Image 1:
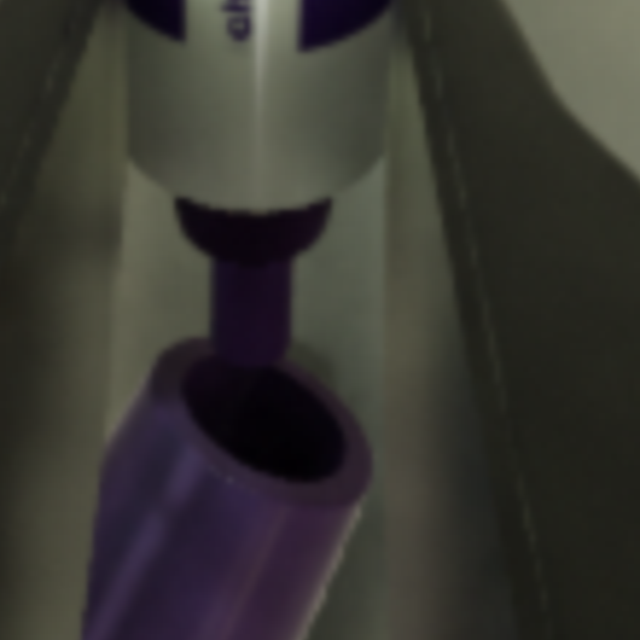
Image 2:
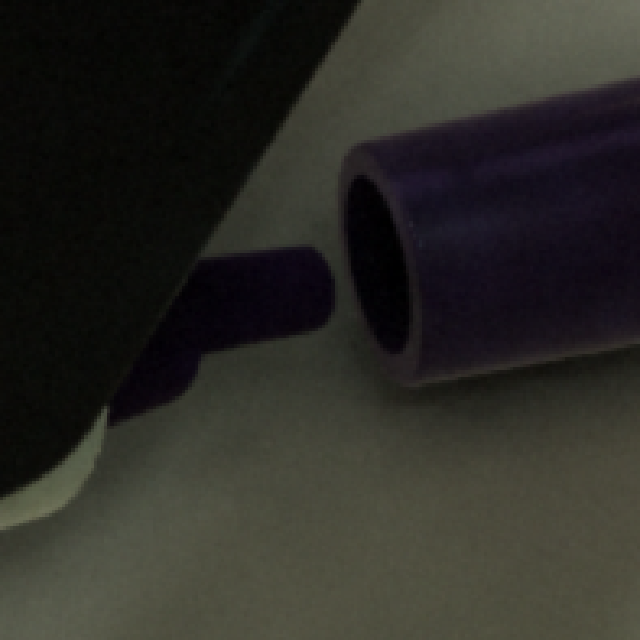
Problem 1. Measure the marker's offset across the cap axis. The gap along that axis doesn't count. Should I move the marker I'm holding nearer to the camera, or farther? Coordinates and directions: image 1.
I should move it farther.
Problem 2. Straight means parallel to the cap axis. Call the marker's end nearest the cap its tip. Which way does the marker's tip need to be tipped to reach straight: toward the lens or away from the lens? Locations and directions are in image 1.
Toward the lens, by 18°.
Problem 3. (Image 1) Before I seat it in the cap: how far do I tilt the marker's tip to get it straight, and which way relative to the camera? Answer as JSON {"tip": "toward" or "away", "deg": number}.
{"tip": "toward", "deg": 18}
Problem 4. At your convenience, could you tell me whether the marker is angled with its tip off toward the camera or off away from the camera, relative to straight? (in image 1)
Away
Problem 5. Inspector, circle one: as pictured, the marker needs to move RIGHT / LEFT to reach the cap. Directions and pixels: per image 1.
Right
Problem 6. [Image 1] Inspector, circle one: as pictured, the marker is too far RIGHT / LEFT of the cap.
Left
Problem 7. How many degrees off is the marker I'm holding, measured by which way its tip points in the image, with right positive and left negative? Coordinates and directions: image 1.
19°
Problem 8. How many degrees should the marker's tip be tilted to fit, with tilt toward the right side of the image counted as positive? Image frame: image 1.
-19°
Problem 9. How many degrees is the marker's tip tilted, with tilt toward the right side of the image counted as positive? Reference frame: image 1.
19°
